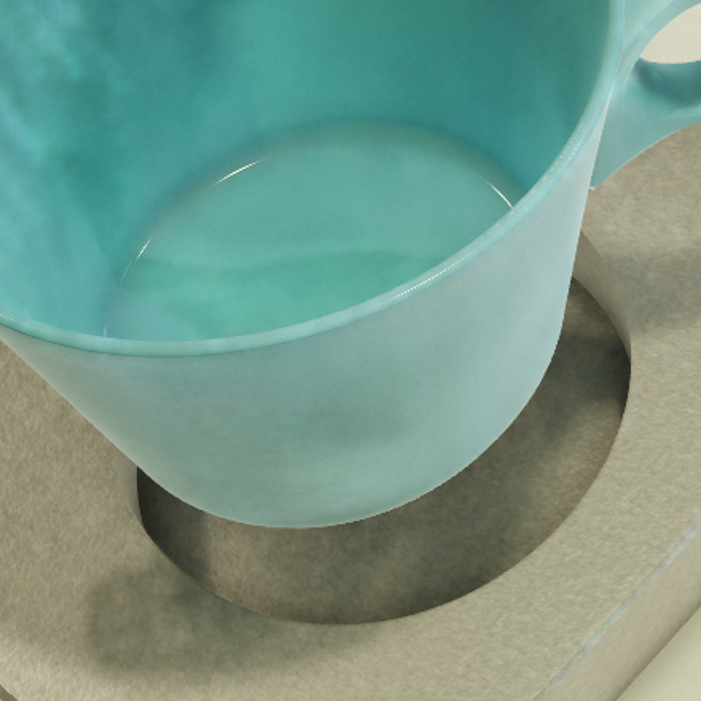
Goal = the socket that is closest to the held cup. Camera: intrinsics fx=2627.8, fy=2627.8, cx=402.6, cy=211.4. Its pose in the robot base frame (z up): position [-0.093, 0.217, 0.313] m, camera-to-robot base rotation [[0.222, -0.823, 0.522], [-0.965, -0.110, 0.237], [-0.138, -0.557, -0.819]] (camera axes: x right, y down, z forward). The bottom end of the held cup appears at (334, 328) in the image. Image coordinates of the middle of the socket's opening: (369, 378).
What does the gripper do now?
Tilt the held cup's back end 4 degrees toward the camera, pivoting on its leading end. Move the held cup 2.8 mm right and 2.0 mm toward the camera. Then slide it straight in.
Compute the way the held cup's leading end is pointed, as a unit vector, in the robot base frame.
[-0.06, -0.03, -1.00]
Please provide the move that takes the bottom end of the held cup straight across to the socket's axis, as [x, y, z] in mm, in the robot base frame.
[-0.5, -3.4, 0.0]
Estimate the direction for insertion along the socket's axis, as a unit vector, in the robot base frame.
[0.00, 0.00, -1.00]
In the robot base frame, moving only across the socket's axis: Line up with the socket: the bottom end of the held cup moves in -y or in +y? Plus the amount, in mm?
3.4 mm -y
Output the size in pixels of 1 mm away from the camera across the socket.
5.8
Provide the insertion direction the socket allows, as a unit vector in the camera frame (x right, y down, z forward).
[0.14, 0.56, 0.82]
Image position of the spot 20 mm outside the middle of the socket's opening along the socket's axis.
(348, 306)
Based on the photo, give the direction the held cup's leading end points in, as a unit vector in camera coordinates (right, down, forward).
[0.15, 0.61, 0.78]
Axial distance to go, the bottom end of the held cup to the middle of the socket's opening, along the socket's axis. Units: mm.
12.3 mm
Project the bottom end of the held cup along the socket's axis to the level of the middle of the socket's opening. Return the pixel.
(348, 372)
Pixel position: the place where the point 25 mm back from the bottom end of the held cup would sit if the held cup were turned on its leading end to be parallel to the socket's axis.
(305, 232)
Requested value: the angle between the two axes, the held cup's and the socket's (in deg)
4
